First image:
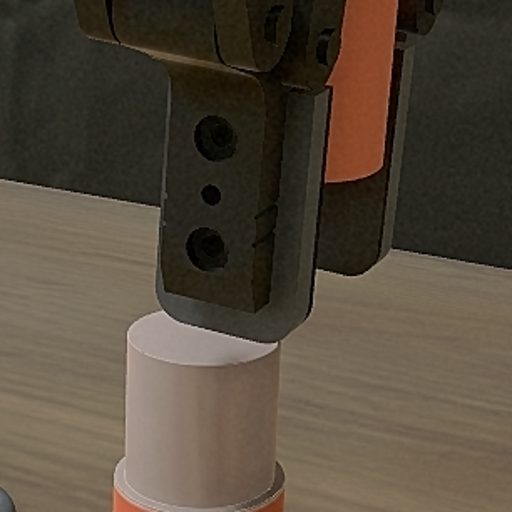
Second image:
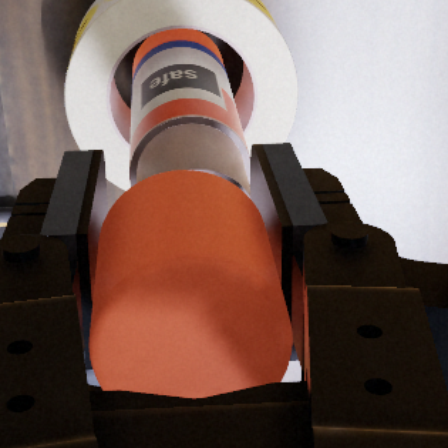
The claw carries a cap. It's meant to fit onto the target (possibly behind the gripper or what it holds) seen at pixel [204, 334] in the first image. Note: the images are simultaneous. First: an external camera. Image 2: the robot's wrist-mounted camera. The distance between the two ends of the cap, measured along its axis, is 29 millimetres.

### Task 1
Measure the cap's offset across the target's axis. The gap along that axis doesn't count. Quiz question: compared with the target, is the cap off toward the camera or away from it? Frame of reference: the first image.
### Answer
Toward it
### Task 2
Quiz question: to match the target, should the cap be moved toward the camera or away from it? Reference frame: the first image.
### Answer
Away from it
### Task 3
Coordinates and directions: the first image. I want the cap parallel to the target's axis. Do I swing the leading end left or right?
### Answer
Right
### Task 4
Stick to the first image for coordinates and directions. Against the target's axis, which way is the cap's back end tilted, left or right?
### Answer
Right
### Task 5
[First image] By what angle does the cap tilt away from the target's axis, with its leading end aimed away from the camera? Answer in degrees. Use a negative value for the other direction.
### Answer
0.6
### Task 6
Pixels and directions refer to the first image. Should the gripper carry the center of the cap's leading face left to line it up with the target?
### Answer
Yes
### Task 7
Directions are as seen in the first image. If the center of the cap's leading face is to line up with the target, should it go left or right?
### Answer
Left
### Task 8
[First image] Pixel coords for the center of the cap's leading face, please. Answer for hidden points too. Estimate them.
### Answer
(293, 154)
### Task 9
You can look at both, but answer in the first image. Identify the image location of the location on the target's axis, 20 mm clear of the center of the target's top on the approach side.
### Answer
(208, 212)
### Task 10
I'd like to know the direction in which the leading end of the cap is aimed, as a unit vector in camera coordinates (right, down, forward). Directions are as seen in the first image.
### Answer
[-0.09, 0.95, 0.30]
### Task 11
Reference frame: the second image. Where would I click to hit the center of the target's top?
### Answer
(196, 224)
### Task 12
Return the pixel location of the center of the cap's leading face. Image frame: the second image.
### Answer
(183, 248)
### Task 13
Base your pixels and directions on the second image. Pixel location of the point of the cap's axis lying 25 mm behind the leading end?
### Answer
(190, 335)
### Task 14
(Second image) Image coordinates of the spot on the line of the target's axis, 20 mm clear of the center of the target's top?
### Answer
(203, 278)
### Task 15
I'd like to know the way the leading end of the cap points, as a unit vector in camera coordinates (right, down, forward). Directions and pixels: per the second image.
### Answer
[-0.05, -0.34, 0.94]
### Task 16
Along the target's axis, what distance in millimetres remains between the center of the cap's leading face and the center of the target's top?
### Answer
30 mm
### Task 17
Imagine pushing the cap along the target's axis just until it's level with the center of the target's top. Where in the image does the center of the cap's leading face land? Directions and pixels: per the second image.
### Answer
(176, 170)
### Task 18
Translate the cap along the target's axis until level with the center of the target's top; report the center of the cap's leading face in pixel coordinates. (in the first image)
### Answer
(284, 341)
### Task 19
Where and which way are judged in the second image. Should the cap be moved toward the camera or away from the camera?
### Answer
away from the camera
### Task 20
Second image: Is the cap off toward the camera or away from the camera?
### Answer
toward the camera
